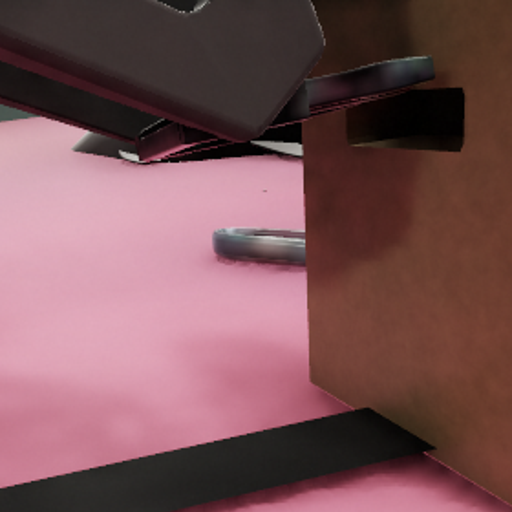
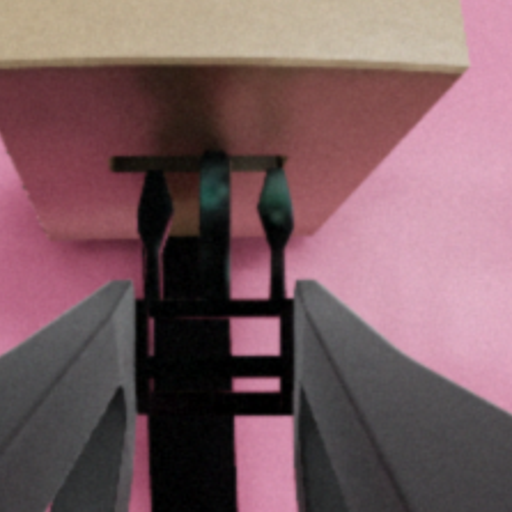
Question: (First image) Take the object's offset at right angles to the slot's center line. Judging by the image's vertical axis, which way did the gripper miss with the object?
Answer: Up
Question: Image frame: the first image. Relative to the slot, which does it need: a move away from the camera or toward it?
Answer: away
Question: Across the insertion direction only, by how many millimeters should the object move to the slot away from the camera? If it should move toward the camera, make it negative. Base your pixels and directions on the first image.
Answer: +2.4 mm
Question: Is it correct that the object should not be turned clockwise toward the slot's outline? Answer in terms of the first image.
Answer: No
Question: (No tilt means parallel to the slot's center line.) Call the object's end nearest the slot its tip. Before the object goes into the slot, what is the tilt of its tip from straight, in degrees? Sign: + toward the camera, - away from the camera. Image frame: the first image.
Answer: +2°
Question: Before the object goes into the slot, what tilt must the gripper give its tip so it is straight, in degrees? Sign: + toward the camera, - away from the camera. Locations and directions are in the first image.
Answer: -2°
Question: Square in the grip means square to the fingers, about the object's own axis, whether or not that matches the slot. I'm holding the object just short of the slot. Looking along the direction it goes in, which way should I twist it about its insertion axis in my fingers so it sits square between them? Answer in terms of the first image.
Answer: Clockwise
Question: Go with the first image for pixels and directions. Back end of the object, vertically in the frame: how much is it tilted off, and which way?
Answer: 3°, down
